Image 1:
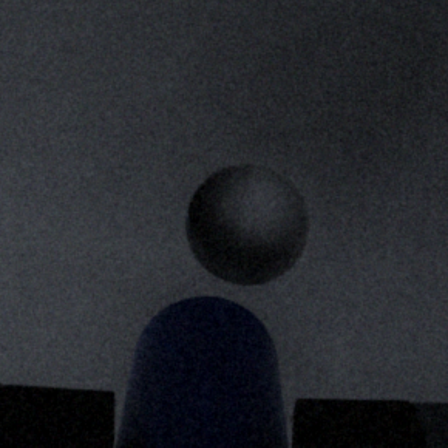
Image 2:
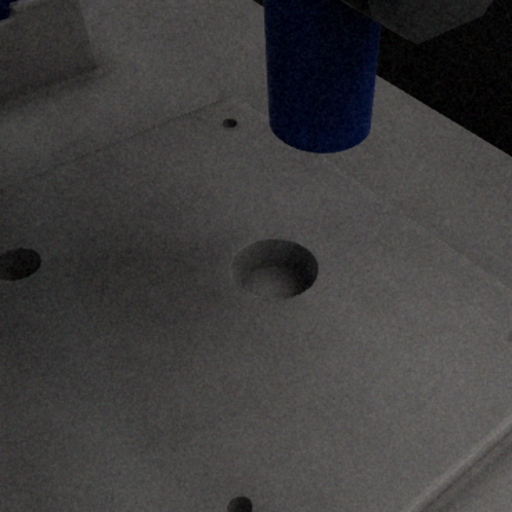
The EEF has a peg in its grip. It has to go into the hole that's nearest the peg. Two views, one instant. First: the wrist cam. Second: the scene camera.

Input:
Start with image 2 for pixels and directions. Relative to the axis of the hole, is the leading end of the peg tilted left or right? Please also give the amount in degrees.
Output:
0 deg
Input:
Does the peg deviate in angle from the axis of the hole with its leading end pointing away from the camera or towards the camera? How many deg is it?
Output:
0 deg
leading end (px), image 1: (205, 365)
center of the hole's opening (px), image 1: (248, 224)
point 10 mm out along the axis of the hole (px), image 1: (251, 249)
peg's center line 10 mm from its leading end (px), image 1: (203, 412)
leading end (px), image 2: (320, 125)
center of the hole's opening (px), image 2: (274, 267)
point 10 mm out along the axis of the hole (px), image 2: (271, 225)
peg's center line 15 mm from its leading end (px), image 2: (323, 18)
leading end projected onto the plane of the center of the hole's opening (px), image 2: (316, 268)
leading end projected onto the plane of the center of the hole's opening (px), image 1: (206, 267)
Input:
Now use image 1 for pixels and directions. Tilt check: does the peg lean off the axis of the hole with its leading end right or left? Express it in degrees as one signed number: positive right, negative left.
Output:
1
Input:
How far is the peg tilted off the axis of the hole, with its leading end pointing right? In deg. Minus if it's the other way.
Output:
1
